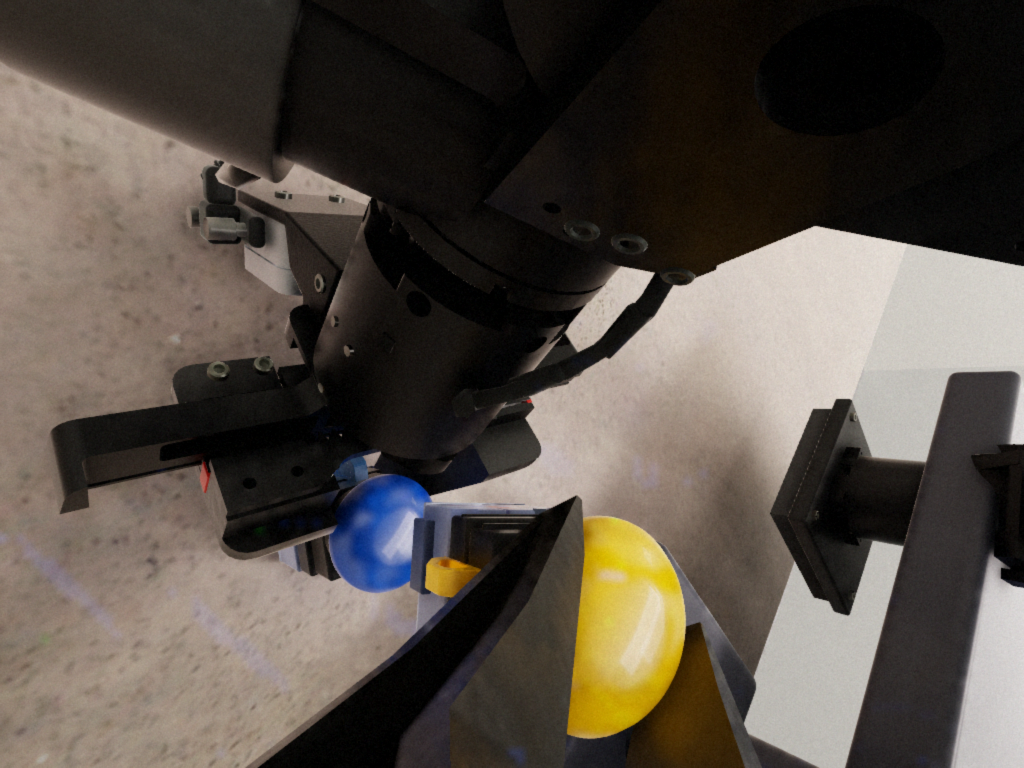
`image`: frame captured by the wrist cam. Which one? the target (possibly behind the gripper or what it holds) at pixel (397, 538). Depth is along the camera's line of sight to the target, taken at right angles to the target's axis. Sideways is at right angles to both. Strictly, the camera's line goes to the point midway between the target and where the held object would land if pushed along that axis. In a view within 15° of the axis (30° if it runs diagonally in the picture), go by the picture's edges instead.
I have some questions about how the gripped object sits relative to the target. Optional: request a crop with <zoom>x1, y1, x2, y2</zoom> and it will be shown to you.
<zoom>240, 158, 850, 768</zoom>
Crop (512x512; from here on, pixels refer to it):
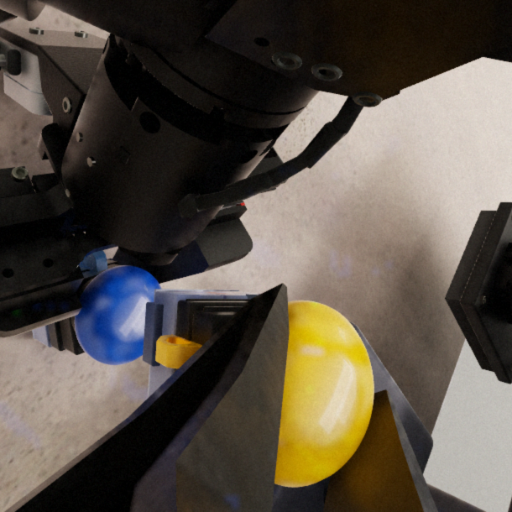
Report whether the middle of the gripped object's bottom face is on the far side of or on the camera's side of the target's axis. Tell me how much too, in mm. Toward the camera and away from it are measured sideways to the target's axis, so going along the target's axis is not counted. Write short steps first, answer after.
Leading end at (191, 345), target at (132, 319)
Gap along the axis ≈ 36.4 mm
Pushed straight on, it lands at (139, 324)
Its miss has a component of 8.3 px away from the camera
Scale that way ≈ 2.08 px/mm
Offset = 8.3 / 2.08 = 4.0 mm
=> Far side, 4.0 mm
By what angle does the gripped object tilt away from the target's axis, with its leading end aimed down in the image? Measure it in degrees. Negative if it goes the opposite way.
0
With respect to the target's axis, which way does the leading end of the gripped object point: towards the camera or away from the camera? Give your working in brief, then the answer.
If it were straight, the gripped object would be seen about 39° from end-on
It's seen about 27° from end-on
Its tail end leans 39 - 27 = 12° towards the camera, so its leading end points away from the camera
=> Away
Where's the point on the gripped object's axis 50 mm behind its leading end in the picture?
(272, 376)
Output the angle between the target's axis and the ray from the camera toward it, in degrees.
32°
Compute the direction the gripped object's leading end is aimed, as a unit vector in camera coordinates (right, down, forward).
[-0.49, 0.13, 0.86]
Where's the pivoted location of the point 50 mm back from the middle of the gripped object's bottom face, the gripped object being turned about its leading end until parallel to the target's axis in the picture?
(300, 389)
